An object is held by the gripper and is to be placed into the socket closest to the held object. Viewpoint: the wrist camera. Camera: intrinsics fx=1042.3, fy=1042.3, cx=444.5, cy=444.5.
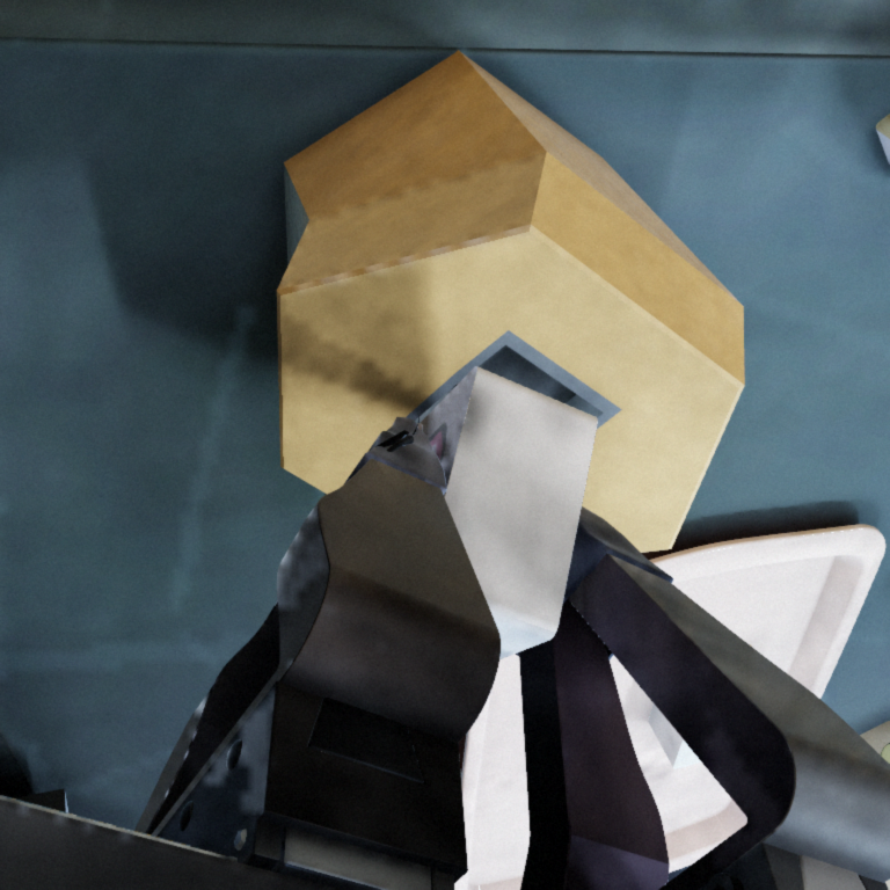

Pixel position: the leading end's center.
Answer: [491, 430]
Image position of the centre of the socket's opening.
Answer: [489, 432]
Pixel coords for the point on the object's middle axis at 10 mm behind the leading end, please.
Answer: [478, 483]
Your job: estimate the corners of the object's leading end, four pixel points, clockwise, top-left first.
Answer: [479, 362], [599, 413], [501, 485], [398, 444]
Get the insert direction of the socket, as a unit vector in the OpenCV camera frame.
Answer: [0.18, -0.72, 0.67]
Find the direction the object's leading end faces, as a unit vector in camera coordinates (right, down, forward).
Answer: [0.23, -0.87, 0.44]
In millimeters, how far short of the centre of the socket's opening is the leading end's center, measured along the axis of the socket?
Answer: 13 mm
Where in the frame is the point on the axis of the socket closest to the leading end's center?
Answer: [477, 485]
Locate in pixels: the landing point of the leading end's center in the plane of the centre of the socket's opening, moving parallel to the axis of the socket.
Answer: [502, 376]
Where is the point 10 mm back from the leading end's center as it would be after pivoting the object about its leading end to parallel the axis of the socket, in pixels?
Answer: [481, 474]
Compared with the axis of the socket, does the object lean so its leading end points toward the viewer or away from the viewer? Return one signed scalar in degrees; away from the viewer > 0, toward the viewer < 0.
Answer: -15.9
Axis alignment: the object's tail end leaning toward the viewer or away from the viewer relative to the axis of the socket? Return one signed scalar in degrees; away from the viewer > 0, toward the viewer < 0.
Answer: 15.9
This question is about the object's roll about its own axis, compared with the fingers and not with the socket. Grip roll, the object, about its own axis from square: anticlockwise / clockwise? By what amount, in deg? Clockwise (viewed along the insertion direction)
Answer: anticlockwise, 6.9°
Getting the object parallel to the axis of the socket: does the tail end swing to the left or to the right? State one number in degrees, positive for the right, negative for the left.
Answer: 1.5
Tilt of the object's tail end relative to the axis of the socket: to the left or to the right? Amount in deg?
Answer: left, 1.5°
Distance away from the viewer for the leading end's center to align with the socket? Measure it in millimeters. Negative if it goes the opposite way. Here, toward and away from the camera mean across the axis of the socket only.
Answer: 15
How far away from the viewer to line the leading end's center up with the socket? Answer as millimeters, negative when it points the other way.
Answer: 15
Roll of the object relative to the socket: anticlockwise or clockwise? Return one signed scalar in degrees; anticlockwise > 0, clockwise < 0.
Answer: 10.3
